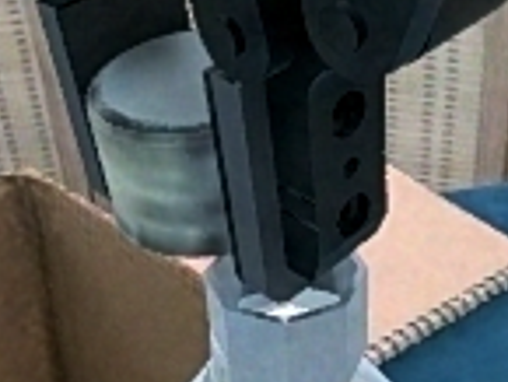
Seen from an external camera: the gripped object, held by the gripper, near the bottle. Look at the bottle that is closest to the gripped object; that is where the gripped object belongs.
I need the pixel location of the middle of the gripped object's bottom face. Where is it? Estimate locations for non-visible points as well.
[215, 192]

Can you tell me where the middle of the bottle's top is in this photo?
[285, 269]

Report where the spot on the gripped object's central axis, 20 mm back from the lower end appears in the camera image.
[194, 81]

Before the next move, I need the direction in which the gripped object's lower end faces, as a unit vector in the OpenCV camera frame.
[0.09, 0.79, 0.60]

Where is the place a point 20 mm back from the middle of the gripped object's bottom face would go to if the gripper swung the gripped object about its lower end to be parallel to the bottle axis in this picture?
[202, 77]

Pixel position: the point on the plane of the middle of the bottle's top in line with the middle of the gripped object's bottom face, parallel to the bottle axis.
[222, 252]

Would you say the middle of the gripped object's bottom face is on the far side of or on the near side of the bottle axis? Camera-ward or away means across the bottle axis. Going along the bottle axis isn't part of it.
Far side

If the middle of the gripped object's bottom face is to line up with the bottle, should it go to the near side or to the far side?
Near side

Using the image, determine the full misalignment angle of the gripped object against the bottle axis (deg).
4 degrees
